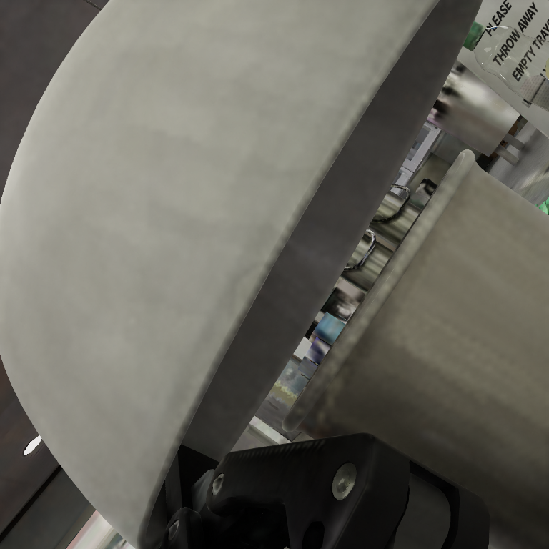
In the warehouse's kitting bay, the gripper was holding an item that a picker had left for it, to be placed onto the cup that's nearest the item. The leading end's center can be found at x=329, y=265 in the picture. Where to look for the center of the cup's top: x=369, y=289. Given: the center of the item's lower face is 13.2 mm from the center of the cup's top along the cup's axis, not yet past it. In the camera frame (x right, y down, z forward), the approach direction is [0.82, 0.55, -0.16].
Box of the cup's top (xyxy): [280, 147, 464, 424]
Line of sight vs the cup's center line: 90 deg
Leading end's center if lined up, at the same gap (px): x=330, y=264
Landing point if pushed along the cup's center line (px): x=368, y=291
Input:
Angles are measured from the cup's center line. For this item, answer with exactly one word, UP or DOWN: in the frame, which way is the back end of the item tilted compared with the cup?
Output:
DOWN
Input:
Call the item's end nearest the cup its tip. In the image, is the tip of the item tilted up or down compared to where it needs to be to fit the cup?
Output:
up
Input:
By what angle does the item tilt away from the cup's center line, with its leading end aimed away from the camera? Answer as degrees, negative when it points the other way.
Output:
0
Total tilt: 3 deg
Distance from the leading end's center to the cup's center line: 0.8 mm
